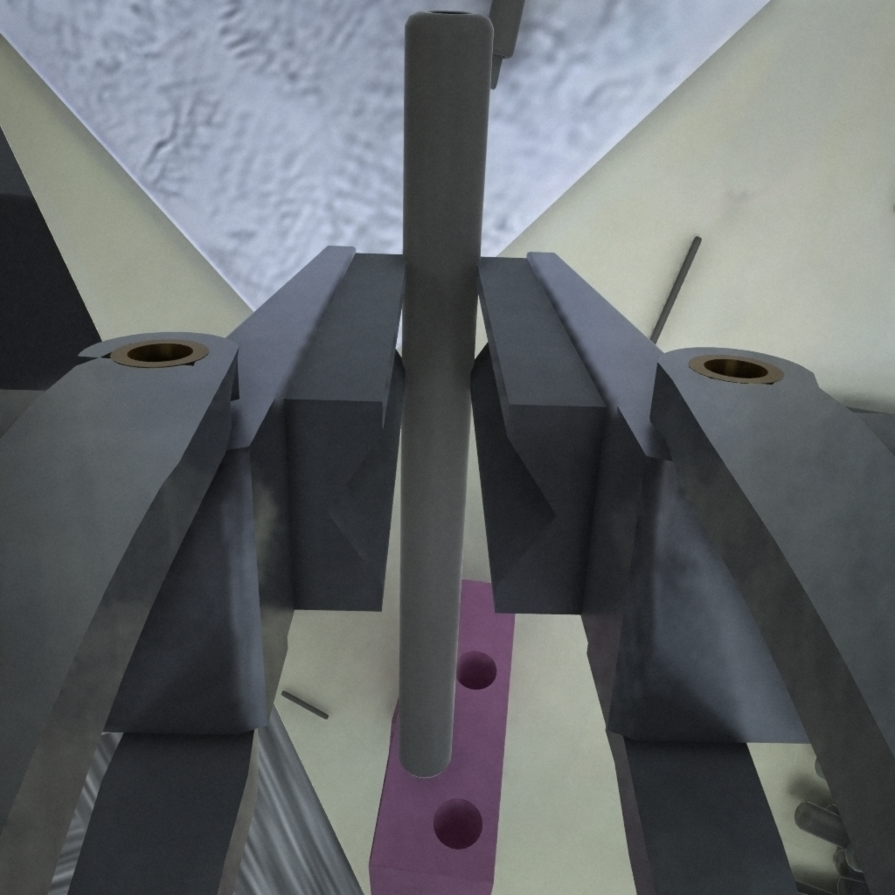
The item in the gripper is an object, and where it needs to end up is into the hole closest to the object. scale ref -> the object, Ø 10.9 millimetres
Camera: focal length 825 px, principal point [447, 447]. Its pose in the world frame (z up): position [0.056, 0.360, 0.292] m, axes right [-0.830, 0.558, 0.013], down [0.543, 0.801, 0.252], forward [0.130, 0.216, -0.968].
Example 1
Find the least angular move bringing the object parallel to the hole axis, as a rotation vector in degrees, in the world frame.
[-12, 8, 0]

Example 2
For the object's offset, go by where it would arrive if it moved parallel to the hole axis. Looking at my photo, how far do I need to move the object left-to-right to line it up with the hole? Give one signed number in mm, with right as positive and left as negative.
+8.8 mm

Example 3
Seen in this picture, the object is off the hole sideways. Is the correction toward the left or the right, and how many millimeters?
Toward the right, 8.8 mm

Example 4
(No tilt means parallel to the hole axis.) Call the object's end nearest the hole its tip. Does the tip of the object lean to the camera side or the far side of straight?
It leans to the camera side, by 14°.

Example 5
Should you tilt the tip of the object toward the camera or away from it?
away

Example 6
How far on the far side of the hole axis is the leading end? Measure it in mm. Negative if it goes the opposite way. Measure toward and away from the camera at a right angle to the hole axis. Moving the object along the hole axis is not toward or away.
-4.9

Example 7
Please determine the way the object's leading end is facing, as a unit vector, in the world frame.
[0.56, 0.78, -0.29]
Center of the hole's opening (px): [457, 823]
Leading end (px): [424, 759]
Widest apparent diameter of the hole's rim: 51 px
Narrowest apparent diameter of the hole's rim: 49 px
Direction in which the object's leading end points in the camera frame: [-0.04, 0.86, 0.52]
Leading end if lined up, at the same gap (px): [468, 740]
